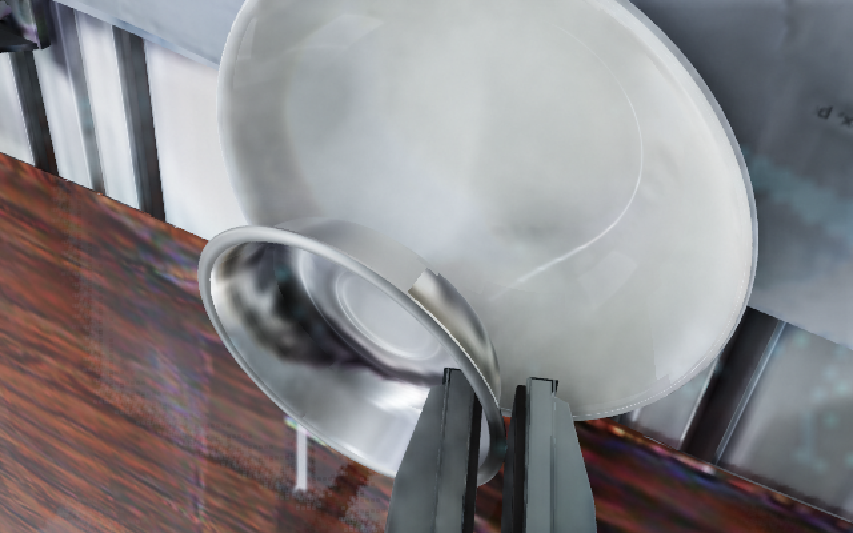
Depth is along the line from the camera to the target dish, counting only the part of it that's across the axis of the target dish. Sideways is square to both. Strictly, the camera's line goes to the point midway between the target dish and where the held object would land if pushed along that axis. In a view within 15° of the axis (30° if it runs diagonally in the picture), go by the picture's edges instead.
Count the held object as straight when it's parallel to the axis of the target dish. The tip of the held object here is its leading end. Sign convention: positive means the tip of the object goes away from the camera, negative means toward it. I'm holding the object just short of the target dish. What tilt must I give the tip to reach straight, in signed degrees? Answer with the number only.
9
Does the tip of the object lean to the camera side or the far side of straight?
It leans to the camera side, by 9°.
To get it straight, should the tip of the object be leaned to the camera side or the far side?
Lean it 9° to the far side.
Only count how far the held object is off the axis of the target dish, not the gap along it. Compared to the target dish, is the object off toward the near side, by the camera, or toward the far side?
Toward the far side, 23.9 mm.
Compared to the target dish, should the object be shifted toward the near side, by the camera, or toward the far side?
Toward the near side, 23.9 mm.
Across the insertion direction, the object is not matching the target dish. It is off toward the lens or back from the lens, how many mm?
Back from the lens, 23.9 mm.
